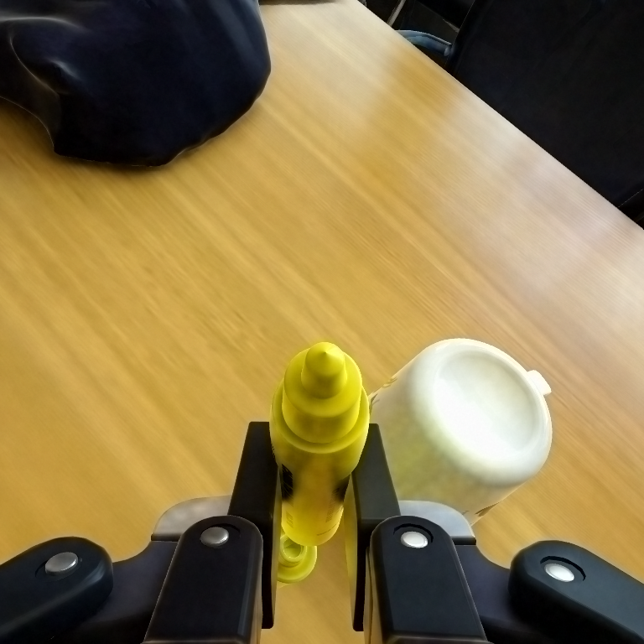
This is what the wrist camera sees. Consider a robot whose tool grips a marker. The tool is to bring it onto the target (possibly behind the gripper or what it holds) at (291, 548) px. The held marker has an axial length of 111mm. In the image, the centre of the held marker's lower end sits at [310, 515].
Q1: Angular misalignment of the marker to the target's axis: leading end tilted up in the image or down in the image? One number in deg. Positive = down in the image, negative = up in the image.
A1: -5
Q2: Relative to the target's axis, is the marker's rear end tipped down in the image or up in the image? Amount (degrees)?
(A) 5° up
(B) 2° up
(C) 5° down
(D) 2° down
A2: C
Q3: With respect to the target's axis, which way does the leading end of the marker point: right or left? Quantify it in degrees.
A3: 15° right
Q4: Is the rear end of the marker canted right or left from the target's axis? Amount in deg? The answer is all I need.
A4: 15° left
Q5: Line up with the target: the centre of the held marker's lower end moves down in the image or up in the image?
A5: Down
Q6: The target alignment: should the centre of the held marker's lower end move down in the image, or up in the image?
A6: Down
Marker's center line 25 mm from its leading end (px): [311, 496]
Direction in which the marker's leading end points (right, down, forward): [-0.04, 0.50, 0.87]
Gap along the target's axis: 10 mm
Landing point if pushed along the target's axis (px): [301, 523]
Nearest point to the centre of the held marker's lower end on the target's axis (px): [300, 540]
